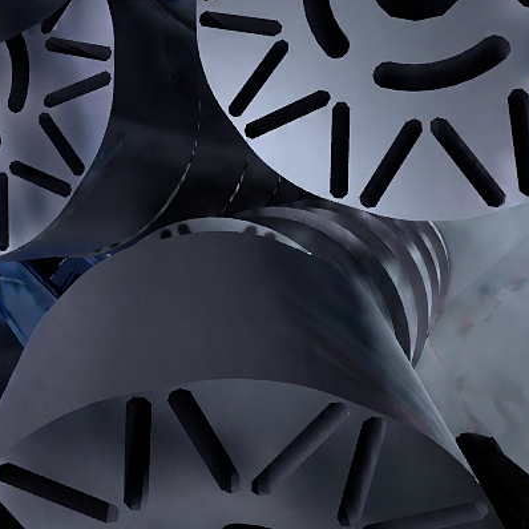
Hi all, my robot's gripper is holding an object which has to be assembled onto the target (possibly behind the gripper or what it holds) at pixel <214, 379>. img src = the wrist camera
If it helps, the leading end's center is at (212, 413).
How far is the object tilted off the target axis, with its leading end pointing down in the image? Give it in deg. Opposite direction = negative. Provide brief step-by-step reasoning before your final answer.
Leading end at (212, 413)
20 mm back along its center line: (216, 501)
If it were straight, that would be at (167, 452)
The difference has a component of 48.3 px down in the image
At about 6.68 px/mm, that's 48.3 / 6.68 = 7.2 mm
Its back end leans asin(7.2 / 20) = 21° that way, so its leading end points up in the image
Final answer: -21
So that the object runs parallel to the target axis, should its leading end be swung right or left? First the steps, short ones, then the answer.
Leading end at (212, 413)
20 mm back along its center line: (216, 501)
If it were straight, that would be at (167, 452)
The difference has a component of 43.0 px right
At about 5.91 px/mm, that's 43.0 / 5.91 = 7.3 mm
Its back end leans asin(7.3 / 20) = 21° that way, so its leading end points left
Final answer: right
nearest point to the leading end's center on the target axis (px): (172, 409)
